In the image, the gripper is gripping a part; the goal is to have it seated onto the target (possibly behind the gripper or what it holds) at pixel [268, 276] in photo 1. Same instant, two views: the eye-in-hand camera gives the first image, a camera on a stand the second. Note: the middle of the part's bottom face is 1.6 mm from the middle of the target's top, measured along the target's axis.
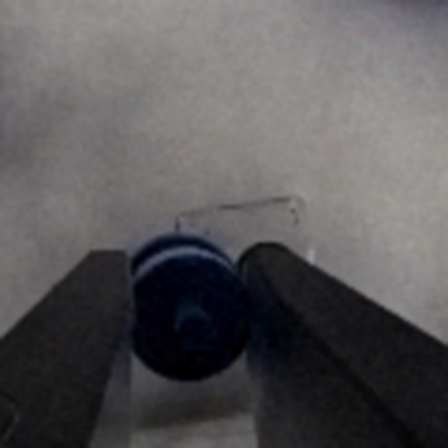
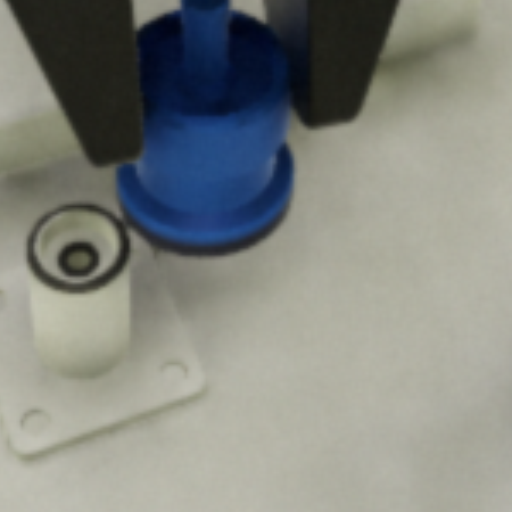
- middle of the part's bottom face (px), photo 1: (178, 293)
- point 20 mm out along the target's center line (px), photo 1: (300, 287)
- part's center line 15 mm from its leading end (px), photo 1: (189, 319)
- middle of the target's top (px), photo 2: (77, 244)
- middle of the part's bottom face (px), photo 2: (205, 189)
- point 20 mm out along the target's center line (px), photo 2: (70, 96)
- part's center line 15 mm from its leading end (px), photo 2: (205, 63)
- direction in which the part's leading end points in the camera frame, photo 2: [-0.04, 0.75, 0.66]
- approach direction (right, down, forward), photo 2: [-0.08, 0.68, 0.73]
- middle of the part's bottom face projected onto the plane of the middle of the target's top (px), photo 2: (204, 200)
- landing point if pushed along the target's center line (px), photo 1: (177, 292)
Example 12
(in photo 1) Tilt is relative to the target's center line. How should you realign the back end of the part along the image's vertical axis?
Tilt it up
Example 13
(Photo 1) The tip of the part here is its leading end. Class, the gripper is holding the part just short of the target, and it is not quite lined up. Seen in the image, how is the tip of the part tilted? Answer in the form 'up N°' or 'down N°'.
up 6°
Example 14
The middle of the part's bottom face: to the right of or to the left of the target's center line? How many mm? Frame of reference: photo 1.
11.0 mm left
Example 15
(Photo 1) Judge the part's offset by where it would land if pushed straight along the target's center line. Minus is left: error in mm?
-11.0 mm
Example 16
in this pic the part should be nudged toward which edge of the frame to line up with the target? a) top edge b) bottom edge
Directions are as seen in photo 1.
a
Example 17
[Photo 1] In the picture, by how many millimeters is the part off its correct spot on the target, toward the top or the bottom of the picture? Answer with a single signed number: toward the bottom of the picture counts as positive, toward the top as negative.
+1.8 mm
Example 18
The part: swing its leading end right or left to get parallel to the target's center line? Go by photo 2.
left
